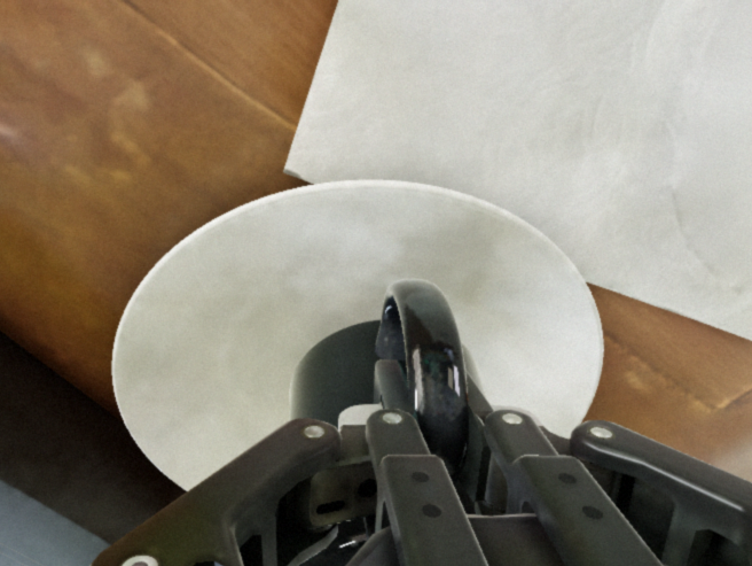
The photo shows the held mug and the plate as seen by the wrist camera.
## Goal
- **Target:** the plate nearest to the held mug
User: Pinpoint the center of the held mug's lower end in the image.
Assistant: (384, 391)
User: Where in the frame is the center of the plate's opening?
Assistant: (357, 406)
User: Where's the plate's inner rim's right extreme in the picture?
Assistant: (590, 382)
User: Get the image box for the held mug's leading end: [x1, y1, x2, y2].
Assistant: [290, 317, 479, 452]
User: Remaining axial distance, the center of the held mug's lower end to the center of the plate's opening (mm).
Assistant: 7 mm
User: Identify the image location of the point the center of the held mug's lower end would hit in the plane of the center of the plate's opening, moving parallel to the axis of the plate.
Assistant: (382, 381)
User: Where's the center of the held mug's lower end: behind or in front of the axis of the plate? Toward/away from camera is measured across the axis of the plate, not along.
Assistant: In front
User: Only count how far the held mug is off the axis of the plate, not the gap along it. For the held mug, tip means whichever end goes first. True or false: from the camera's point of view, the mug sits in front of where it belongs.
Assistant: True
